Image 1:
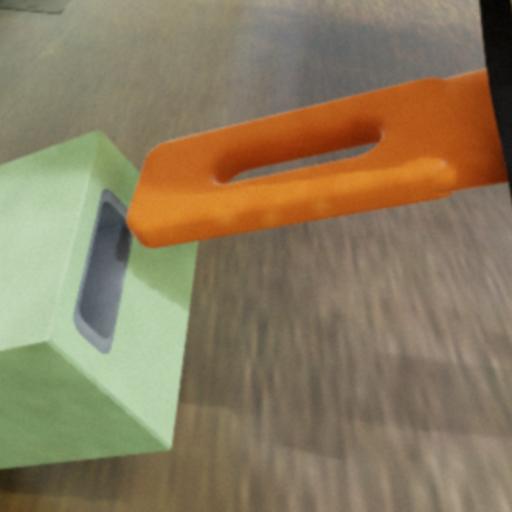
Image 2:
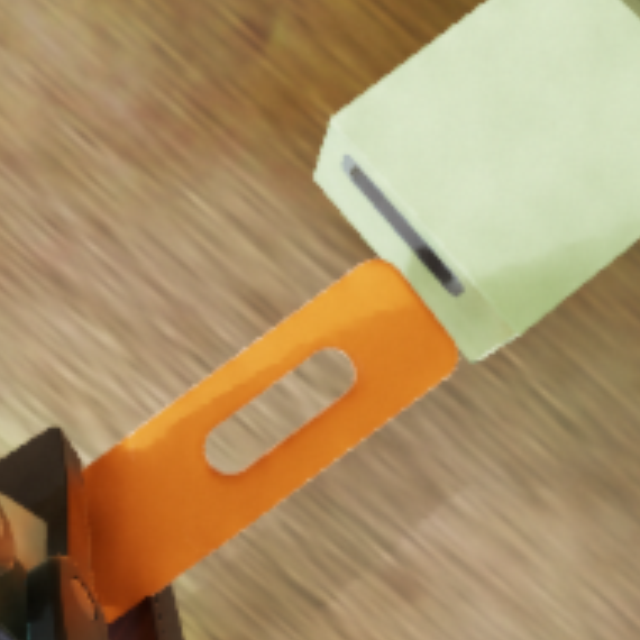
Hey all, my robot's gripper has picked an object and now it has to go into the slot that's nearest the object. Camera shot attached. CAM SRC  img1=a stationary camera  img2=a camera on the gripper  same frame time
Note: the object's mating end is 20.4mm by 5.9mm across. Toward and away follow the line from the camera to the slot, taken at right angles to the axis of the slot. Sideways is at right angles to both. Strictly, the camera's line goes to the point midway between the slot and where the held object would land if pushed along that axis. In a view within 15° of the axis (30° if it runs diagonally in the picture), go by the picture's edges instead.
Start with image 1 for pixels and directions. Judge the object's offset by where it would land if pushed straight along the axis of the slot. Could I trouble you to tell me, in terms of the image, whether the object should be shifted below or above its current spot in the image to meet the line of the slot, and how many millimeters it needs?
Below, 9 mm
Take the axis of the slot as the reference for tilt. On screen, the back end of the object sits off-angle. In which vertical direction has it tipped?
Down
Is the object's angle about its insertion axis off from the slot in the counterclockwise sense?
No.
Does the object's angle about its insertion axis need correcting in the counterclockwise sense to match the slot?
Yes.
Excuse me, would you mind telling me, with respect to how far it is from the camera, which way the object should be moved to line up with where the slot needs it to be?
Nearer the camera
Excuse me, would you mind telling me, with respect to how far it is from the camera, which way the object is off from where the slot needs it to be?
Too far from the camera
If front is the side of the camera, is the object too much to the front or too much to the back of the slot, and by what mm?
Too much to the back, 7 mm.
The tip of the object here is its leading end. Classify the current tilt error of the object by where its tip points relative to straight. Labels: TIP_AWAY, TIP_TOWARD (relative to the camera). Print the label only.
TIP_TOWARD
